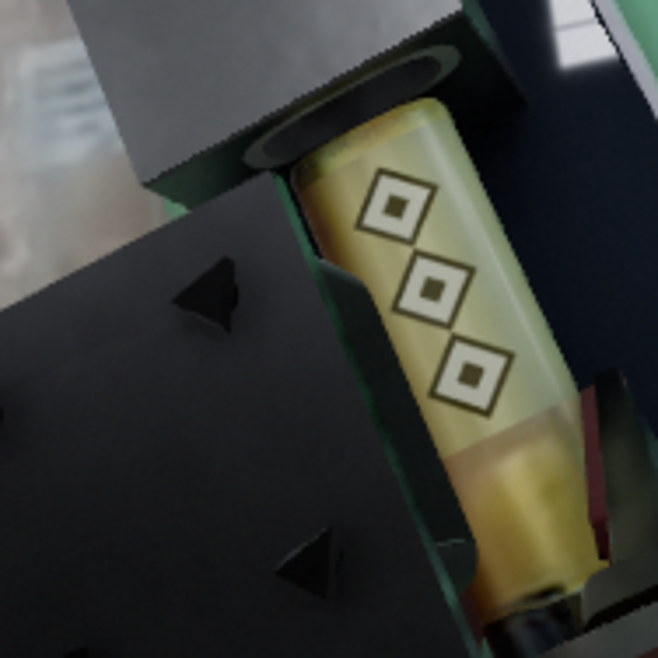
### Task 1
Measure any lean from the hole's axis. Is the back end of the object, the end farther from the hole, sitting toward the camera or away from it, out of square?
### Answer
Away from it
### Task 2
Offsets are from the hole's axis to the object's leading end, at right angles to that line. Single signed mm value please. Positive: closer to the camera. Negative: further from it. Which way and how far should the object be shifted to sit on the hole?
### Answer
5.7
